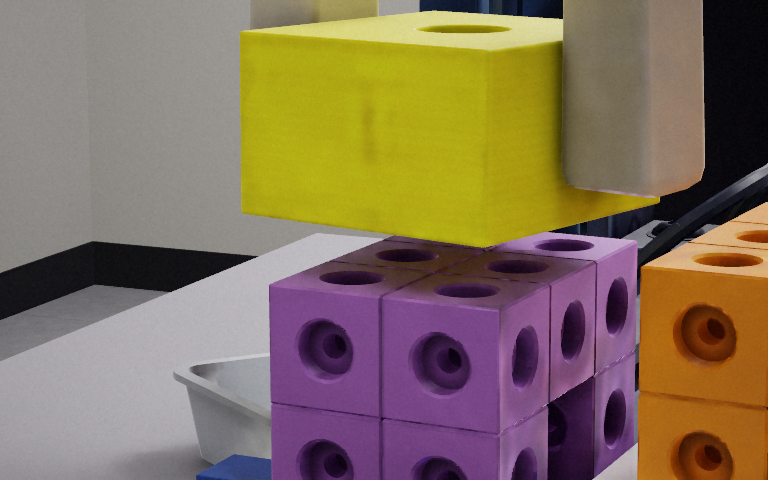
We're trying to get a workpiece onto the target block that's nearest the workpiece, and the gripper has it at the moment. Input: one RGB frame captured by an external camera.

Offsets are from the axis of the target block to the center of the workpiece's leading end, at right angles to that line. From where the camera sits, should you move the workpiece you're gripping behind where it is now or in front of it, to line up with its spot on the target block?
Behind
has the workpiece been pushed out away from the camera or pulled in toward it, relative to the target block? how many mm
pulled in toward the camera, 2 mm
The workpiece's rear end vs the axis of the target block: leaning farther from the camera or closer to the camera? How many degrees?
farther, 1°
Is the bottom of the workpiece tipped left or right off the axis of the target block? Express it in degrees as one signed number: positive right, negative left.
0
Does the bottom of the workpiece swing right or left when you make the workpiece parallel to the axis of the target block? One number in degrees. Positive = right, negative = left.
0
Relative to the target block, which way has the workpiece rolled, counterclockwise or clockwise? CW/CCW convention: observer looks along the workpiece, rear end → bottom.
clockwise
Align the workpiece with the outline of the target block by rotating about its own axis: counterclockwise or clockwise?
counterclockwise
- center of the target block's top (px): (461, 260)
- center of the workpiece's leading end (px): (453, 208)
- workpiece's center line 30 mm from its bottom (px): (455, 28)
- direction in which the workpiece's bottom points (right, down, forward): [0.00, 0.98, 0.18]
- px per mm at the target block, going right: 5.9
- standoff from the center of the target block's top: 9 mm
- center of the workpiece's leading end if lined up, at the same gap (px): (461, 206)
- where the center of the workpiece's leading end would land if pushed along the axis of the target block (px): (453, 263)
